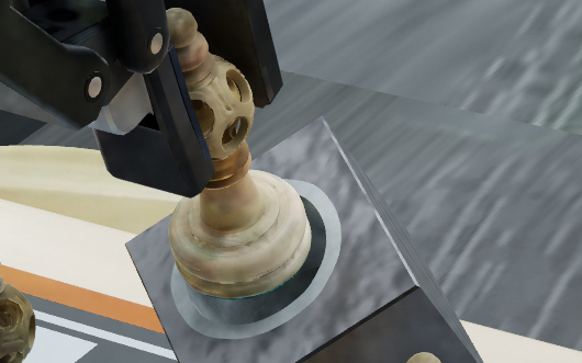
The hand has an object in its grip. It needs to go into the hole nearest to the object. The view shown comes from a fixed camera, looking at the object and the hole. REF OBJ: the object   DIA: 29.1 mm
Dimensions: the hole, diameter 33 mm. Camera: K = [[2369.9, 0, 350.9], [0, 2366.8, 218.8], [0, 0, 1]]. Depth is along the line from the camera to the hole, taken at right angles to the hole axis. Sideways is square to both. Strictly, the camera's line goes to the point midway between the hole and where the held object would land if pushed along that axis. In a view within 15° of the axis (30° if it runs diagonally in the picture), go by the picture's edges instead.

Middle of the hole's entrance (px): (255, 257)
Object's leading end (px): (245, 249)
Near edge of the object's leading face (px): (279, 291)
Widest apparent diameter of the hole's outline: 157 px
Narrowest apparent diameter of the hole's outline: 113 px
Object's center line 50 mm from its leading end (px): (193, 82)
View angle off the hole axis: 42.6°
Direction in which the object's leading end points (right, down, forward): [0.17, 0.66, 0.73]
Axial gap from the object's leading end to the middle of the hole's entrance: 5.4 mm
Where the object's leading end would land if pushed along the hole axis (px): (256, 262)
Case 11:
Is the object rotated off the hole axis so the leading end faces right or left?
Left
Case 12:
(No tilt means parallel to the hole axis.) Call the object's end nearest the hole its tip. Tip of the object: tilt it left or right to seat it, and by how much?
Right by 15.4°
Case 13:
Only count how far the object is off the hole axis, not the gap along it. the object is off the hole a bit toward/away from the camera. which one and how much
toward, 1.4 mm
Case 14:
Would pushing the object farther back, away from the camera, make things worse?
No
